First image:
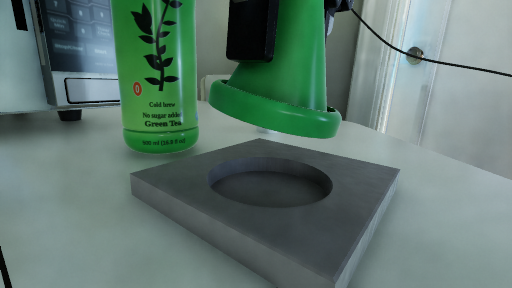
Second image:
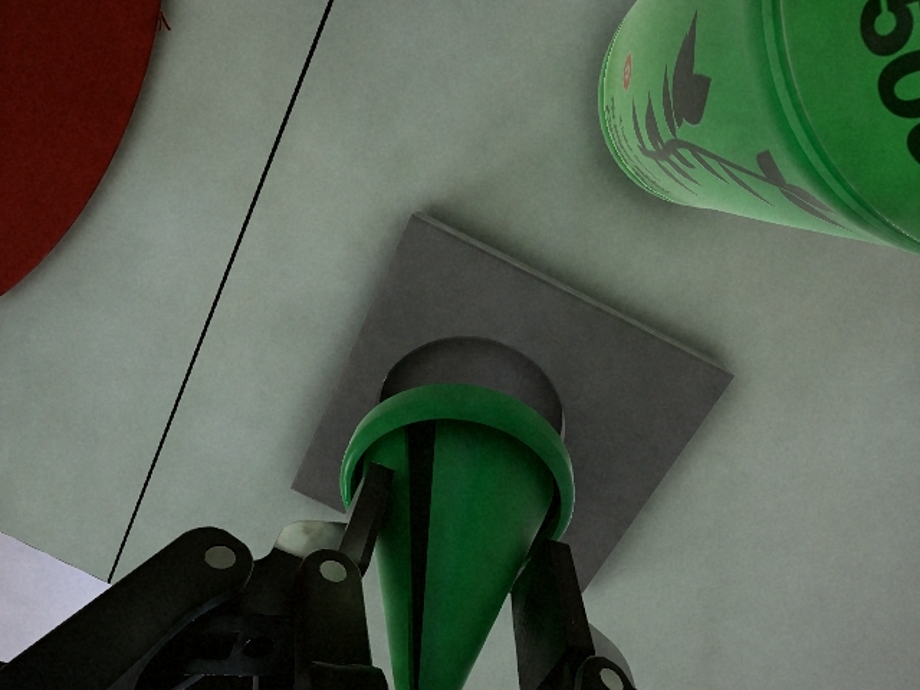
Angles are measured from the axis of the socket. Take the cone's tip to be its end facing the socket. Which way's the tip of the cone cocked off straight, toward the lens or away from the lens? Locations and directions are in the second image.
Toward
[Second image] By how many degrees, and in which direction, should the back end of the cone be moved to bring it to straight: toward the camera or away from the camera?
12°, toward the camera
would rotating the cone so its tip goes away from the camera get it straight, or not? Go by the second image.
yes
